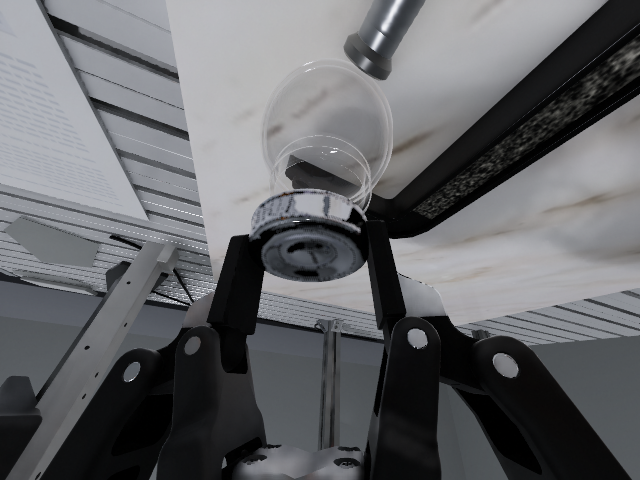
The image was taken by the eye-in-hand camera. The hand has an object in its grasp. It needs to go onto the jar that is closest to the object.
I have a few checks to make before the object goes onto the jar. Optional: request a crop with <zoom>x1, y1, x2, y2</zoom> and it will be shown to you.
<zoom>220, 110, 410, 300</zoom>
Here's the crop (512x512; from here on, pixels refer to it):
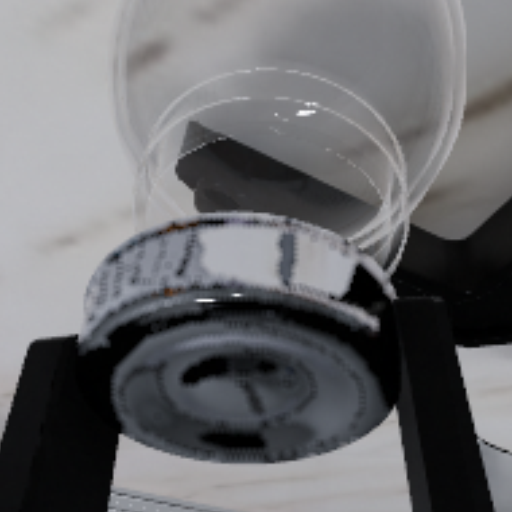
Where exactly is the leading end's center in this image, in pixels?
x=243, y=329
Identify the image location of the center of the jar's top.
x=267, y=245
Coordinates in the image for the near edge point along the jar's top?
x=284, y=124
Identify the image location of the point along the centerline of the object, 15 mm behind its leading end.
x=239, y=405
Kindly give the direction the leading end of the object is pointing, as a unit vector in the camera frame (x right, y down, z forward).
[0.01, -0.82, 0.58]
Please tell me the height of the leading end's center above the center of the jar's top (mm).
13.6 mm
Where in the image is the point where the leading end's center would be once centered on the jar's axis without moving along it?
x=259, y=305
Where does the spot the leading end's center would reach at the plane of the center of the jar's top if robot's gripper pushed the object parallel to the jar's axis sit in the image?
x=251, y=271
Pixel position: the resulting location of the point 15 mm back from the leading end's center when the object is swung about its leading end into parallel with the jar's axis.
x=232, y=406
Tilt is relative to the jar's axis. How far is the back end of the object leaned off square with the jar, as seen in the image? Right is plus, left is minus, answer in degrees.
4°
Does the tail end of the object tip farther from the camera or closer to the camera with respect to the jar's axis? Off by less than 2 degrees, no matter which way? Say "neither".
neither
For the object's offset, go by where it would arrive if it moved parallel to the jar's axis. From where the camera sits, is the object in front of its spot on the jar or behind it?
behind
